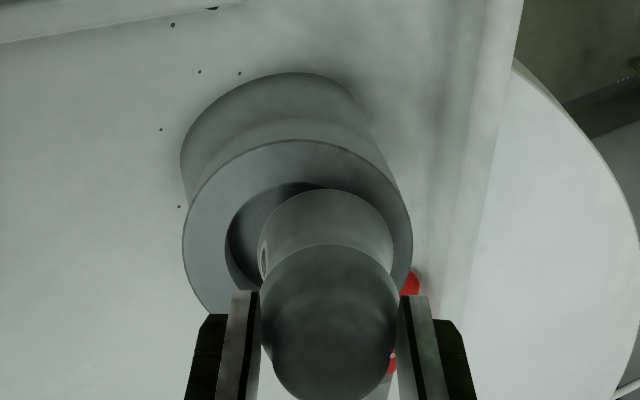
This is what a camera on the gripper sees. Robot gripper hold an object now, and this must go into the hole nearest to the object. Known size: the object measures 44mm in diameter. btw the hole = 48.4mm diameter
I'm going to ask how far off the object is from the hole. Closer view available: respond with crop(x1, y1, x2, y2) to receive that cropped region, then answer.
crop(180, 60, 520, 400)
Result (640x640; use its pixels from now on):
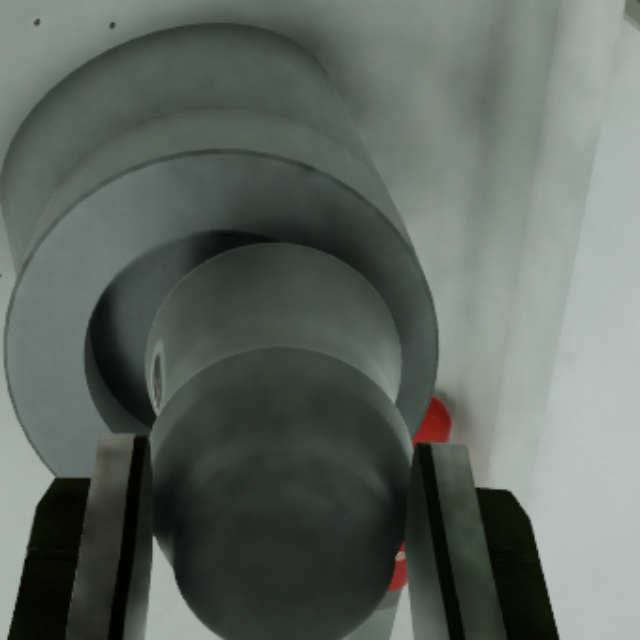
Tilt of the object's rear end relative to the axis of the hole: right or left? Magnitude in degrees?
1° left
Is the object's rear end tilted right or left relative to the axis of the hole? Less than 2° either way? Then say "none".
none
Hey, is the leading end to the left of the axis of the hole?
No
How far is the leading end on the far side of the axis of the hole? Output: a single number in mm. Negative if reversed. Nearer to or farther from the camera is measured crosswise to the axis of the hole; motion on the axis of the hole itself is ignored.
-0.5
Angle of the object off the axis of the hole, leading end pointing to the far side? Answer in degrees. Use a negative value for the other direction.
4
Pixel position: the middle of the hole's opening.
[222, 360]
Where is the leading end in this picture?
[273, 363]
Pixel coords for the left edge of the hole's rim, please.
[84, 367]
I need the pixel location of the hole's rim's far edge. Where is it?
[229, 480]
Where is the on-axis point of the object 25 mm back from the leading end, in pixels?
[276, 421]
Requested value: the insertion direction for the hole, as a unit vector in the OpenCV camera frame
[-0.03, -0.36, 0.93]
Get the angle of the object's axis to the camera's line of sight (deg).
21
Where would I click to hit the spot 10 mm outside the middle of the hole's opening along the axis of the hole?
[222, 384]
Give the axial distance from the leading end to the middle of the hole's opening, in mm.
3.6
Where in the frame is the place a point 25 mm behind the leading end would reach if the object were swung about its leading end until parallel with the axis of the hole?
[279, 430]
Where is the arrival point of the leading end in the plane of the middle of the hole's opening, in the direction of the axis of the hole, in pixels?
[272, 354]
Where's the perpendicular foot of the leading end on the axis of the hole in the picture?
[222, 368]
